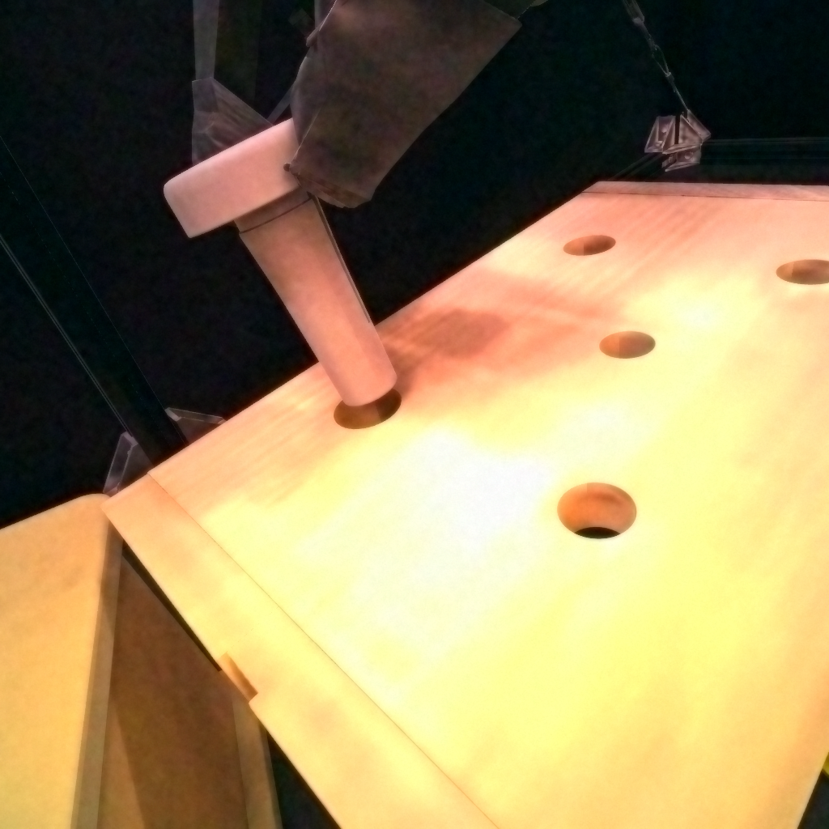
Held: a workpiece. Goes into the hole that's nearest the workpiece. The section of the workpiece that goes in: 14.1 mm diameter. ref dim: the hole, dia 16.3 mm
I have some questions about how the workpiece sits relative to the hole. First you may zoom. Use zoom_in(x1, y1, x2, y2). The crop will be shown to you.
zoom_in(120, 160, 510, 550)
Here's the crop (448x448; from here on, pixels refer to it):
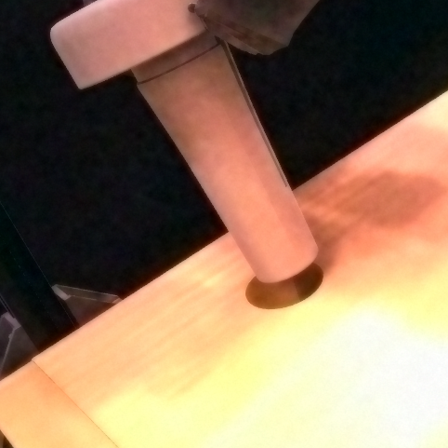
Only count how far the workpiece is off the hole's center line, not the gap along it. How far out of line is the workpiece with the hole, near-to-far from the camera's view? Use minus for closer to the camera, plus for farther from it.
+1.3 mm
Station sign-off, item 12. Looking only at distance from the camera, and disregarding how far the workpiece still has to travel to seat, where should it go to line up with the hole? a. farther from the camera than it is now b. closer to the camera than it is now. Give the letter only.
b
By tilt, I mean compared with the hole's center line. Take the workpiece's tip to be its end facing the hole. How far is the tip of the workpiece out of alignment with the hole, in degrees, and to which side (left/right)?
9 degrees, right
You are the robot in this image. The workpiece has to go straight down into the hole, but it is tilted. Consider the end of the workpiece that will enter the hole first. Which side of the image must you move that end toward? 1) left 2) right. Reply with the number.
1
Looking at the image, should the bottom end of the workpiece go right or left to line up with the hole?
left
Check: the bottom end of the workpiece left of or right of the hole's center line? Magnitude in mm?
right, 2.1 mm
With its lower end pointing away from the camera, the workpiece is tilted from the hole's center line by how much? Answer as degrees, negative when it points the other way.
-8
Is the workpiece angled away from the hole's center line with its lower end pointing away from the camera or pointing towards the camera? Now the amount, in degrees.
towards, 8 deg
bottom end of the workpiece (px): (288, 263)
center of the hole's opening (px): (284, 283)
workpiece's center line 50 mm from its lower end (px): (158, 19)
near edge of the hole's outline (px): (291, 305)
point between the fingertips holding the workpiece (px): (150, 50)
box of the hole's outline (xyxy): [245, 260, 323, 308]
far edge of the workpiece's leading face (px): (284, 251)
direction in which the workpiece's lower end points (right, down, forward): [0.40, 0.79, 0.47]
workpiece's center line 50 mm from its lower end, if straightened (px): (203, 5)
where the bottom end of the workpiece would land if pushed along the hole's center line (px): (292, 277)
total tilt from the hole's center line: 12 deg
